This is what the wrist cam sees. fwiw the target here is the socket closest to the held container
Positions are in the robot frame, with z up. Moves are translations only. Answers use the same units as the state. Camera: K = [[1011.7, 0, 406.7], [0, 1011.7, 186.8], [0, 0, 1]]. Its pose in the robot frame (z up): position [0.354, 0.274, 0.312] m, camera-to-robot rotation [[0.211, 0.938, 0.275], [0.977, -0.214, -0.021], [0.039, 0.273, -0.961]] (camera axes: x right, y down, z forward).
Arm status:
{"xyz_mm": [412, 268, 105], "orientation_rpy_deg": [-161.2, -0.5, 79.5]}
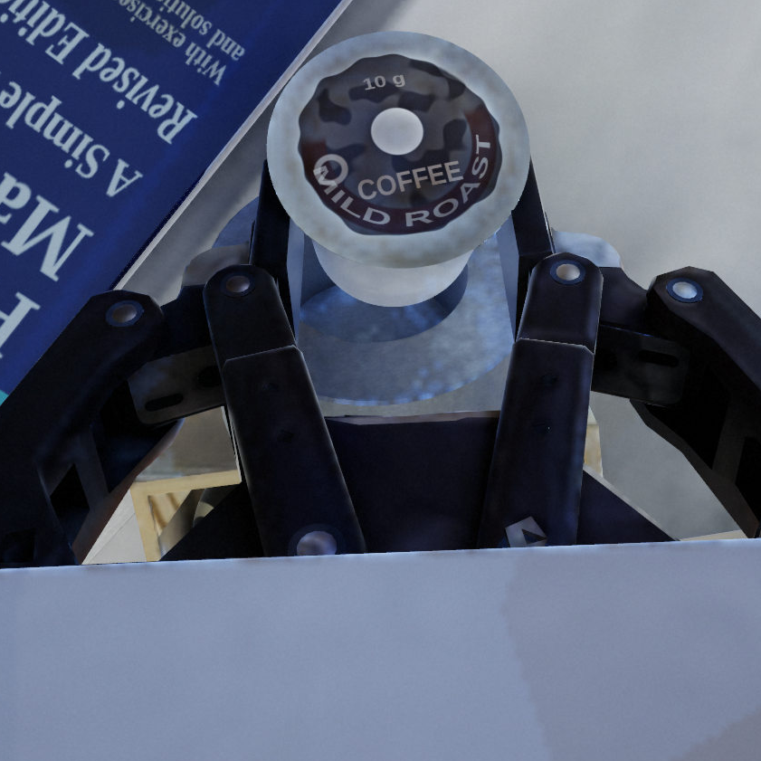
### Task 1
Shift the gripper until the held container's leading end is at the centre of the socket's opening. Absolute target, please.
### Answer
[423, 261, 97]
